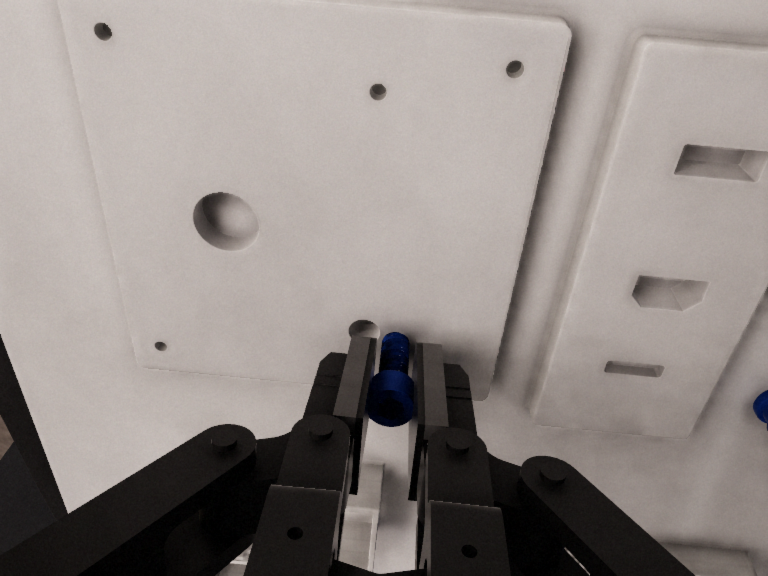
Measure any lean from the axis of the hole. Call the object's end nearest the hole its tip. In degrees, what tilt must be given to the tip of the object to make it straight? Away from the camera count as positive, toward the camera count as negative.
-3.8°
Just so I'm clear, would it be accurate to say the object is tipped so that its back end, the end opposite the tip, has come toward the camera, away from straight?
Yes
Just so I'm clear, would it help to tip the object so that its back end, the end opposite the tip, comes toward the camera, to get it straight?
No
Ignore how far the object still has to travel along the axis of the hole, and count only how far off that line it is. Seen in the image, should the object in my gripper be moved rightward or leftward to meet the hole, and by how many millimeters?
Leftward, 9.4 mm
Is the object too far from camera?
Yes
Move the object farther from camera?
No
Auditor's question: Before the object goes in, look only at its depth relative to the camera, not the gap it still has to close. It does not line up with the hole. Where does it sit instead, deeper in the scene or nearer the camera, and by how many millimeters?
Deeper in the scene, 1.1 mm
